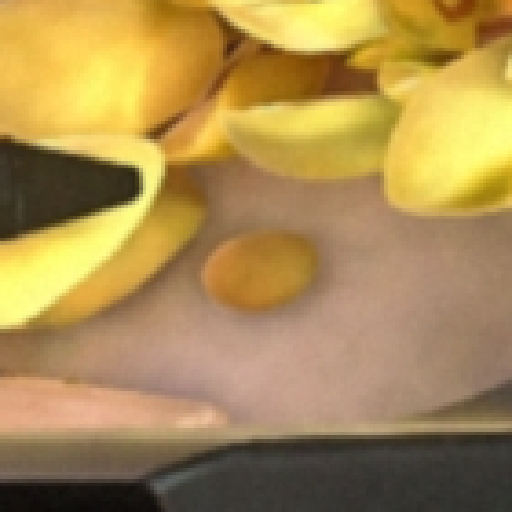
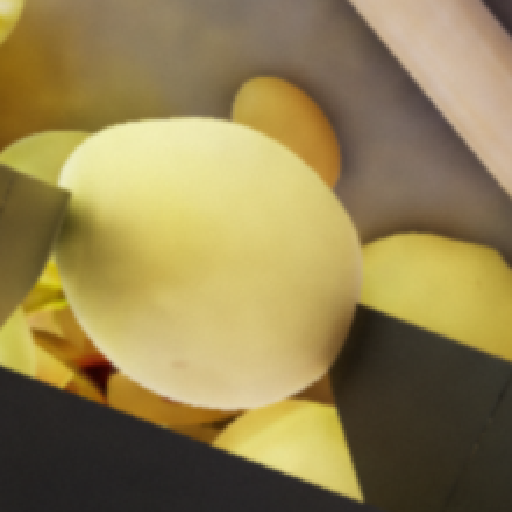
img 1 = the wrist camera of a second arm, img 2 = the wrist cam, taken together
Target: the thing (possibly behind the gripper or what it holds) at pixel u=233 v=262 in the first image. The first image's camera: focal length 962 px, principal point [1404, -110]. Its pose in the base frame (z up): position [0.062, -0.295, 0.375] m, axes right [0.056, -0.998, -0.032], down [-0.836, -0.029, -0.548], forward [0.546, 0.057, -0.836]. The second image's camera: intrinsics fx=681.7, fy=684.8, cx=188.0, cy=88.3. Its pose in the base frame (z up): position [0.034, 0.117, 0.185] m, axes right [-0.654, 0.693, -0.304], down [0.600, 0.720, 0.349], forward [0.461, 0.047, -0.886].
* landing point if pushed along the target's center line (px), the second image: [262, 137]
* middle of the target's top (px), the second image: [276, 158]
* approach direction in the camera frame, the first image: [0.03, 0.55, 0.84]
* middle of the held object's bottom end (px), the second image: [207, 248]
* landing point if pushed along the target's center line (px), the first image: [248, 266]

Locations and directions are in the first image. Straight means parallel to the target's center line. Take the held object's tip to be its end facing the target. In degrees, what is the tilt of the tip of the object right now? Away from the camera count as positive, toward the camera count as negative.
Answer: -14.2°

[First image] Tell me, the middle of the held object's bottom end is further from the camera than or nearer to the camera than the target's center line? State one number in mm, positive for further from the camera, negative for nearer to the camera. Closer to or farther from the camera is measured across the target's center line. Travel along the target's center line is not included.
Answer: -7

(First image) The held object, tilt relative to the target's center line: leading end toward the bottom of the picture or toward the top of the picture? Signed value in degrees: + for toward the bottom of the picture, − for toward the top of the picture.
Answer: +0.6
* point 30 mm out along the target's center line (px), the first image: [142, 242]
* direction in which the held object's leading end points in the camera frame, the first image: [0.27, 0.57, 0.77]
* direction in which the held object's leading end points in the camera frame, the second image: [0.15, -0.54, 0.83]
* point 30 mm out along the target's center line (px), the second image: [253, 212]
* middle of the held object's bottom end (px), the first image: [69, 229]

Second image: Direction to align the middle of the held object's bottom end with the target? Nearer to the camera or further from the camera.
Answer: further
